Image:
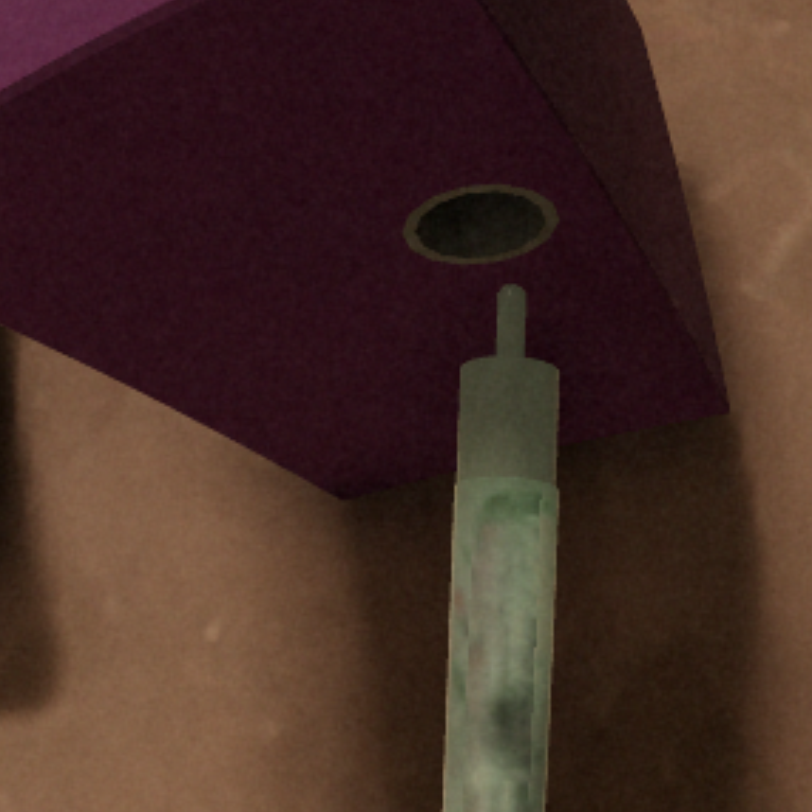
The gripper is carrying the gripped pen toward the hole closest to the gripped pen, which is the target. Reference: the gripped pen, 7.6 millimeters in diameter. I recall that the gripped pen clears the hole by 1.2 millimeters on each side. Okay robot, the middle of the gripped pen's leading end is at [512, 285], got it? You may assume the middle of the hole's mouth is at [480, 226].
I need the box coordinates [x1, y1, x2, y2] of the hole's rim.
[415, 192, 545, 257]

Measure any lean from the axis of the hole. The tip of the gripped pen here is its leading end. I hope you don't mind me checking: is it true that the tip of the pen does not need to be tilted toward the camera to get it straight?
Yes

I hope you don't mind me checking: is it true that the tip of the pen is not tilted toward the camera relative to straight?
No

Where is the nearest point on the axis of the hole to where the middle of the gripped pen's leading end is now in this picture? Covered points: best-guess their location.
[491, 288]

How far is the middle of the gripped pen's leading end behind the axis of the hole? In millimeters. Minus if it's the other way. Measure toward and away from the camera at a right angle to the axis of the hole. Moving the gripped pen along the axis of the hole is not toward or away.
0

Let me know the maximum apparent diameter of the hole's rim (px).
130

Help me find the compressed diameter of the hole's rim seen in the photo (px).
65

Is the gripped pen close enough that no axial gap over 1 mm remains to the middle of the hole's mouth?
No

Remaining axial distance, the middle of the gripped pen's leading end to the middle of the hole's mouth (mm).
6 mm

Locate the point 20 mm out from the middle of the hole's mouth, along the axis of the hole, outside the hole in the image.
[516, 449]

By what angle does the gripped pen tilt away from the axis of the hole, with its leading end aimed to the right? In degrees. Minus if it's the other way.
10

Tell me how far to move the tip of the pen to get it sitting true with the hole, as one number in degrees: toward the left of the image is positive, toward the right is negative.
10°

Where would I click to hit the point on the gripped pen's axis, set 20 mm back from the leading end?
[504, 532]
